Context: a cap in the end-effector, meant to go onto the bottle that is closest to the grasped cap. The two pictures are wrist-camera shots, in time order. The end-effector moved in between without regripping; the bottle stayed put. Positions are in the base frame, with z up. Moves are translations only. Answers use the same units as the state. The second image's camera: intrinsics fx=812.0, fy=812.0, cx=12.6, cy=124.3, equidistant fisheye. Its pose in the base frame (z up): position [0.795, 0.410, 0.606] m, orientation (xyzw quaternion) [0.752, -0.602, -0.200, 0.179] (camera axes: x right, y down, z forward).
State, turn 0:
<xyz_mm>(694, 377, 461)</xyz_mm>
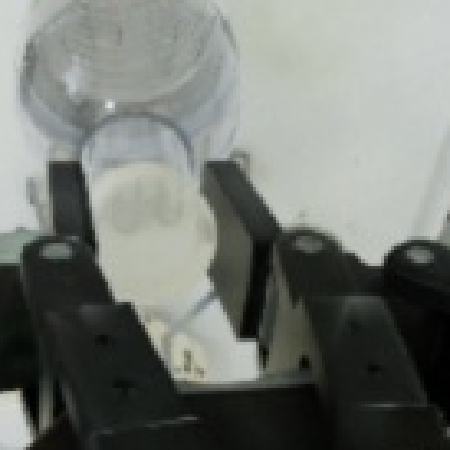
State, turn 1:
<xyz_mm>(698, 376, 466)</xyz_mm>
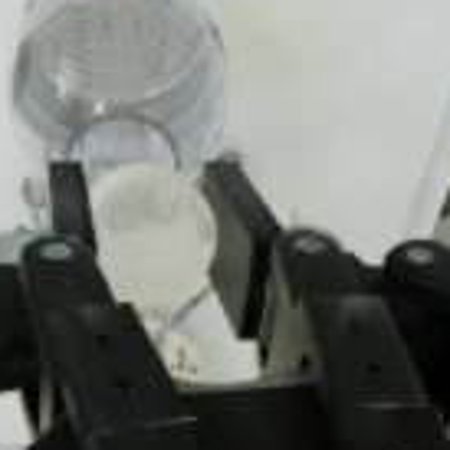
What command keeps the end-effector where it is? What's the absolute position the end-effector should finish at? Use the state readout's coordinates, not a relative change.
(698, 376, 466)
